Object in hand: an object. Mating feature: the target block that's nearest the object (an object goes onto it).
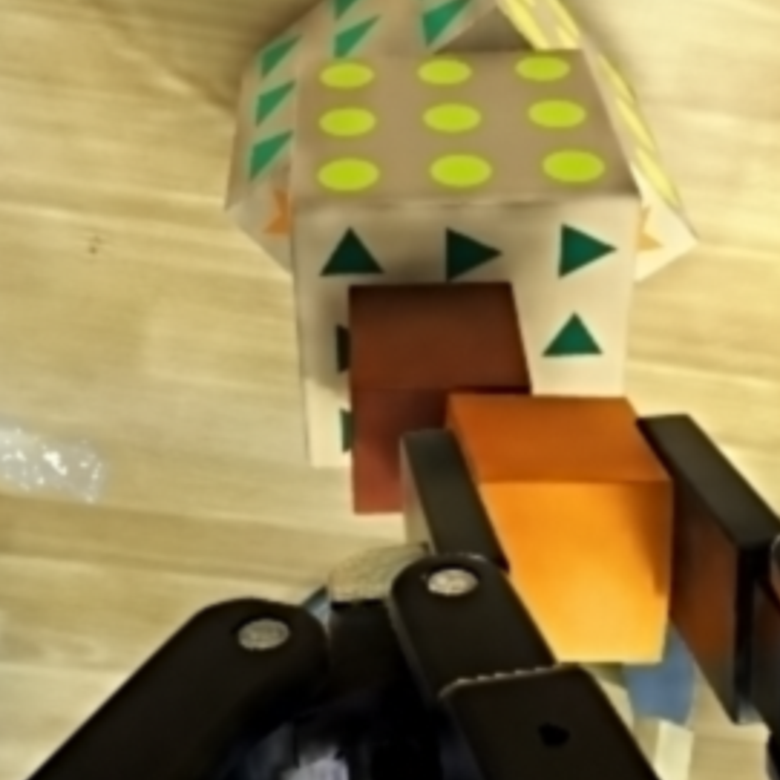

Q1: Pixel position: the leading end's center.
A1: (529, 476)
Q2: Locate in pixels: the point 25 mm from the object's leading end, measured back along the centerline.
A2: (571, 572)
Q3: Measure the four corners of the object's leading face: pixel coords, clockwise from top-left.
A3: (446, 392), (627, 395), (608, 556), (434, 555)
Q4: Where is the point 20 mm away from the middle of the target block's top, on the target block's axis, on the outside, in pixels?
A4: (450, 559)
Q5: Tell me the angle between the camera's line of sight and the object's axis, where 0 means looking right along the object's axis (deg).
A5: 30°
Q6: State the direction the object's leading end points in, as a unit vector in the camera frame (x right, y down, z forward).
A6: [-0.06, -0.28, 0.96]
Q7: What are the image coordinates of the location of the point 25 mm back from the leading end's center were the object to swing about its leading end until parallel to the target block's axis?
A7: (555, 618)
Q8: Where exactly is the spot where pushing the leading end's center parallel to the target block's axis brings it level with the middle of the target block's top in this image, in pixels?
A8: (525, 452)
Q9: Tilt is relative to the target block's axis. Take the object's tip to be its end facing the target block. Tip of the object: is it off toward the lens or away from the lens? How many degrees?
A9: Away from the lens, 16°
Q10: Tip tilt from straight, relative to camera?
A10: 16° away from the camera.
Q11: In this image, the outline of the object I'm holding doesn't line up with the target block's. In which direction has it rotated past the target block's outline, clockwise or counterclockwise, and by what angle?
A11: Clockwise, 5°.
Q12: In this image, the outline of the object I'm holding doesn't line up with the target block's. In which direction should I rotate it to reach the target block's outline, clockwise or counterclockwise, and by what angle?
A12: Counterclockwise, 5°.
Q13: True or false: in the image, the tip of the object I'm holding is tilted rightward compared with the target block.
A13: False
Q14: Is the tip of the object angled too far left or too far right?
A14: Too far left
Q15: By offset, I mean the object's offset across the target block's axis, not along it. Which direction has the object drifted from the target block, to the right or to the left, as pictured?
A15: It has drifted to the right.
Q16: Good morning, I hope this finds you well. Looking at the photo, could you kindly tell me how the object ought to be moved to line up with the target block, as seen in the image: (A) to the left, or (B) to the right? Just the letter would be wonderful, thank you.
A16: A
